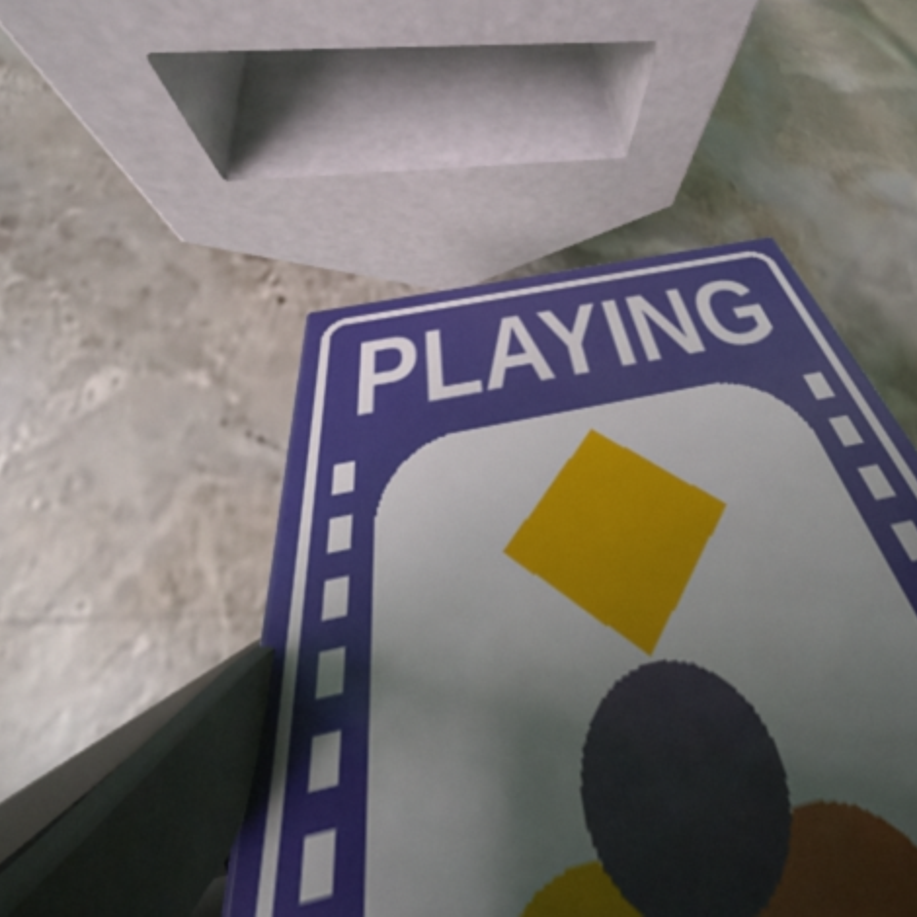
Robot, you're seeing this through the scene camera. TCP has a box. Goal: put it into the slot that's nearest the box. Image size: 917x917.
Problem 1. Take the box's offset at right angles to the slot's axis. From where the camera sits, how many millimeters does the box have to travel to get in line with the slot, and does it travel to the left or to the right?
13.2 mm, to the left
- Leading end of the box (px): x=551, y=318

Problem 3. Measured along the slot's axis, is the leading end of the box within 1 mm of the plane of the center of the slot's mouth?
No

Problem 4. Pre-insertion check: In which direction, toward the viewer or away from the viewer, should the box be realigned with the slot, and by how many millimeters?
Toward the viewer, 13.6 mm

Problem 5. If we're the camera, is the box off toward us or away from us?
away from us

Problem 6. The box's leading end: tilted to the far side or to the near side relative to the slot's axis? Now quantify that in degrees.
12° to the far side

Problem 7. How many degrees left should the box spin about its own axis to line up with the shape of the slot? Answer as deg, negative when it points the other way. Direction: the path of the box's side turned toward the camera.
-5

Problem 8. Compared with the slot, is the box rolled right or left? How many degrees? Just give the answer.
5° left
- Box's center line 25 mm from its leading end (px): x=594, y=491
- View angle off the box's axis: 52°
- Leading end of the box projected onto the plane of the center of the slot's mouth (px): x=525, y=171
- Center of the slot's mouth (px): x=429, y=115
